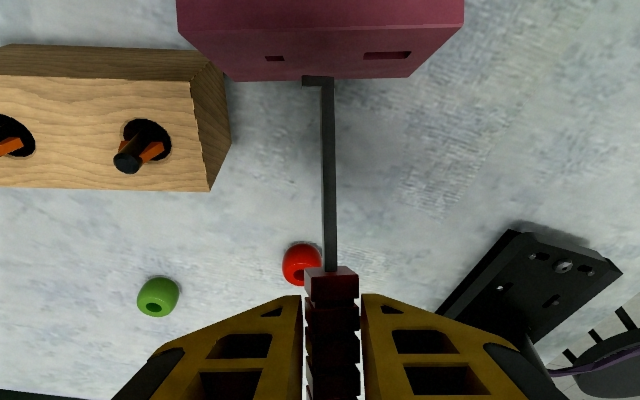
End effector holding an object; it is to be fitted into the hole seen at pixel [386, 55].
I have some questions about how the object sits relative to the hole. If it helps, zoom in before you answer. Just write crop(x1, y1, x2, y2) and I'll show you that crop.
crop(180, 0, 470, 290)
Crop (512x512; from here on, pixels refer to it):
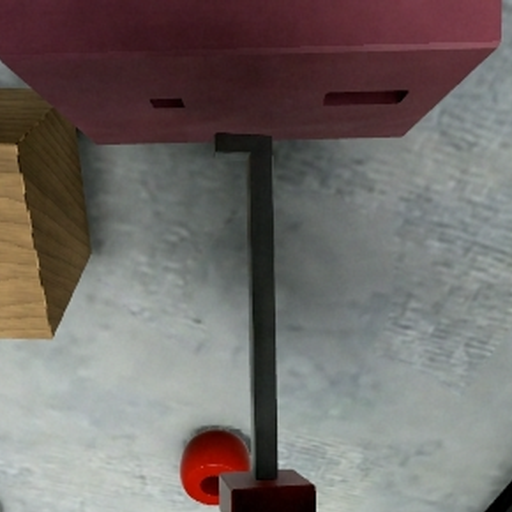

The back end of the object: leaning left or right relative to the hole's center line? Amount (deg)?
0°

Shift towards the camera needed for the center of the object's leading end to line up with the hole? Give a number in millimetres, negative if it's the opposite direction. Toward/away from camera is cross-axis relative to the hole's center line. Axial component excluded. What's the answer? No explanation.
-6

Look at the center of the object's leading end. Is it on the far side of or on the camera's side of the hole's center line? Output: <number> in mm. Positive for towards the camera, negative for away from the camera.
6

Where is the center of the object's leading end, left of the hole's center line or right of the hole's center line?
left

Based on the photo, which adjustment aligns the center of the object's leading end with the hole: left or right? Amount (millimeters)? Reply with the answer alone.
right, 18 mm

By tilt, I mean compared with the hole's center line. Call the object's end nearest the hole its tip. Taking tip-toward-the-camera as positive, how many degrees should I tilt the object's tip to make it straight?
7 degrees

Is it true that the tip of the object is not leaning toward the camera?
Yes

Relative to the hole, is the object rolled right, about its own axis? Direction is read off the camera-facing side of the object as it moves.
yes

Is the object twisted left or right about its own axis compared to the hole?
right

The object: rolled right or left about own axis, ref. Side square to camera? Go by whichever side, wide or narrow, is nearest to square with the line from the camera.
right
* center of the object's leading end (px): (242, 137)
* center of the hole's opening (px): (364, 98)
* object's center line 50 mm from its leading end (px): (248, 479)
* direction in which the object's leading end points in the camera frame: [-0.02, -1.00, 0.00]
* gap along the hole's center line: 6 mm
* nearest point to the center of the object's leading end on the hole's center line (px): (364, 141)
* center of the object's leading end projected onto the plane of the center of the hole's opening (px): (241, 91)
